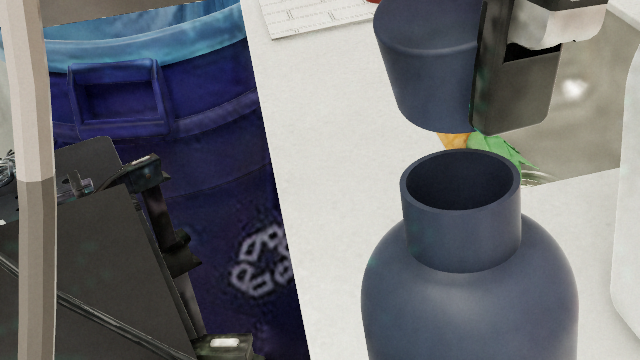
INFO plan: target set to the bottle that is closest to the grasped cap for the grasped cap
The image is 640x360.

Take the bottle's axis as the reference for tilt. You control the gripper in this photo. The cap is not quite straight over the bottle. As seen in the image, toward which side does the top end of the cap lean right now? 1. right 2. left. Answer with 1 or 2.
2
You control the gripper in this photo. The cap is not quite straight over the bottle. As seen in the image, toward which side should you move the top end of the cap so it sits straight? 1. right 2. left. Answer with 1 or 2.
1
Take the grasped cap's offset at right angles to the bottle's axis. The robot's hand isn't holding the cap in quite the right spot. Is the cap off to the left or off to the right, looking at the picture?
It's off to the right.
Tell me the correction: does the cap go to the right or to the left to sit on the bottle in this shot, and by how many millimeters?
To the left, 4.6 millimeters
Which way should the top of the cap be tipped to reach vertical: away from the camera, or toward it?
away
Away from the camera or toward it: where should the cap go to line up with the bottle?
Toward it
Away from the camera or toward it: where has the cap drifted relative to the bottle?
Away from it
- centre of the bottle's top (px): [458, 179]
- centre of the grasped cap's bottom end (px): [469, 84]
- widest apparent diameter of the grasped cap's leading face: 153 px
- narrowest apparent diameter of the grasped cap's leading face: 93 px
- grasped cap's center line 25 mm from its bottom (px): [452, 11]
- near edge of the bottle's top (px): [460, 214]
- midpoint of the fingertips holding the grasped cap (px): [455, 93]
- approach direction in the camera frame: [0.15, 0.83, 0.53]
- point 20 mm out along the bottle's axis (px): [455, 122]
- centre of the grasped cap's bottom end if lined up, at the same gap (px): [453, 89]
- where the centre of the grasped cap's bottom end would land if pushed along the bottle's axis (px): [473, 174]
